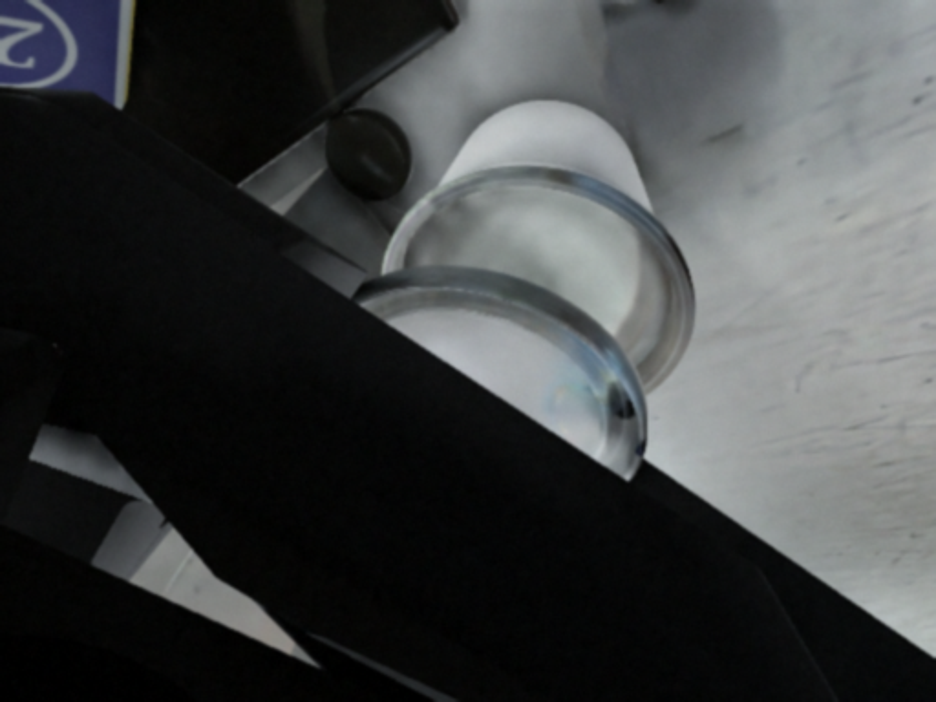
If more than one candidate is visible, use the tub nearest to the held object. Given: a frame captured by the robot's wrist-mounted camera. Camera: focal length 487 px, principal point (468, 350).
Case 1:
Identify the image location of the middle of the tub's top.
(525, 322)
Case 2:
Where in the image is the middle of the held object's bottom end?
(475, 402)
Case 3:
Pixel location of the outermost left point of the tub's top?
(379, 280)
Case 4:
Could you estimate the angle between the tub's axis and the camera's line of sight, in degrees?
40
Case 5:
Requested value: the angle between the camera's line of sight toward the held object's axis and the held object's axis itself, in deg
51
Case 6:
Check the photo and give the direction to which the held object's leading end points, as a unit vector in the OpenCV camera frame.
[0.26, -0.66, 0.70]
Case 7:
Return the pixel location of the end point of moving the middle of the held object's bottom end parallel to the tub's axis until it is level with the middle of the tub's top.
(498, 329)
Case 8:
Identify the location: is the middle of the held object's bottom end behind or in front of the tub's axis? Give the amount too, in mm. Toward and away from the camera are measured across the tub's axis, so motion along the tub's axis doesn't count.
5.7 mm behind
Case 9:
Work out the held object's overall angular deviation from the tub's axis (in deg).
1
